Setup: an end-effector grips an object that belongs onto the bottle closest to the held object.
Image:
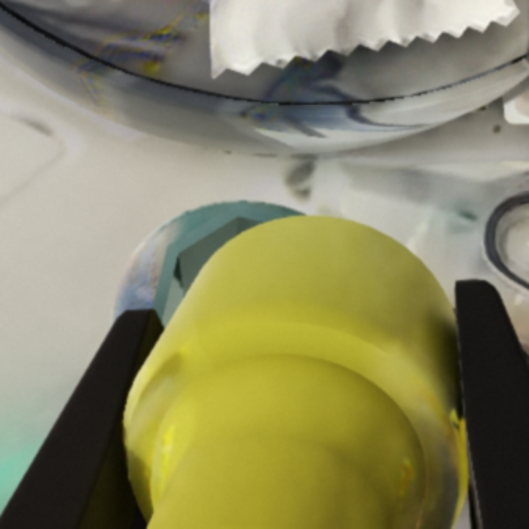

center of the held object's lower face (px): (319, 348)
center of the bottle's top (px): (255, 305)
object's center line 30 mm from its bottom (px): (278, 508)
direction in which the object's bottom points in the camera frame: [0.16, -0.23, 0.96]
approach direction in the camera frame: [-0.03, 0.33, 0.94]
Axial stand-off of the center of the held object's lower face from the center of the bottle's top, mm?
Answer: Hard to tell from nearly end-on: probably 1 to 14 mm. A look from the side would help.
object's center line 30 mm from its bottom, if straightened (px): (355, 284)
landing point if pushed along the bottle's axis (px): (312, 362)
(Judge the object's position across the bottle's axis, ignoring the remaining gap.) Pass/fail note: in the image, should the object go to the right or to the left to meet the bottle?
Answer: To the left
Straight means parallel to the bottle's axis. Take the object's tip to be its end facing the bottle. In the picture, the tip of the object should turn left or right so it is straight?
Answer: left
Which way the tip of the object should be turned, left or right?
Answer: It should be turned to the left.
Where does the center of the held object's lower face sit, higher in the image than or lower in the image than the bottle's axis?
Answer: lower
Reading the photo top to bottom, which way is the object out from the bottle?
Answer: Toward the bottom
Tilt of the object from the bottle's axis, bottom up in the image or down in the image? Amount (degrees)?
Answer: up, 32°
